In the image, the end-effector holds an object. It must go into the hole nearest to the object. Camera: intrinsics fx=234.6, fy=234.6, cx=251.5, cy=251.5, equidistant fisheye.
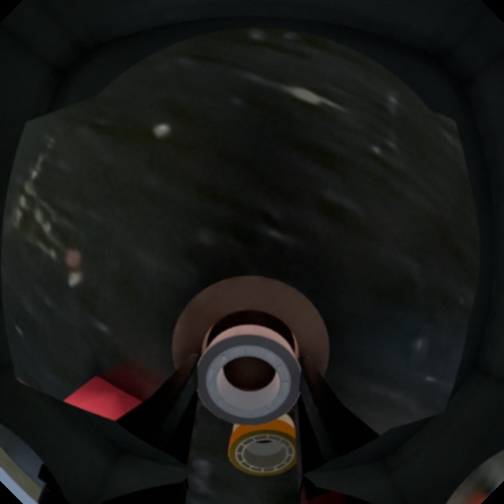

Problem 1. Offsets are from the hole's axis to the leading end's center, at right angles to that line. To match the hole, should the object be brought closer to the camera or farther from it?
Closer

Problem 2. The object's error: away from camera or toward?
Away from the camera.

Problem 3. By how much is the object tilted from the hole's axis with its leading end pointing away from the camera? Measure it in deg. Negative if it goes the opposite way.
0
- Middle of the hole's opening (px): (249, 356)
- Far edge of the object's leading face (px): (245, 406)
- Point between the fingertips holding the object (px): (249, 364)
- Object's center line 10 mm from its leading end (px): (248, 377)
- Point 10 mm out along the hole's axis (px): (249, 364)
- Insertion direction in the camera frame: [0.02, 0.10, 0.99]
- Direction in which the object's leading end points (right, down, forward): [0.02, 0.11, 0.99]
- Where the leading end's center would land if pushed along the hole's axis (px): (249, 368)
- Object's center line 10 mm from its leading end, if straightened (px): (248, 377)
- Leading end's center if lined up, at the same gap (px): (249, 357)
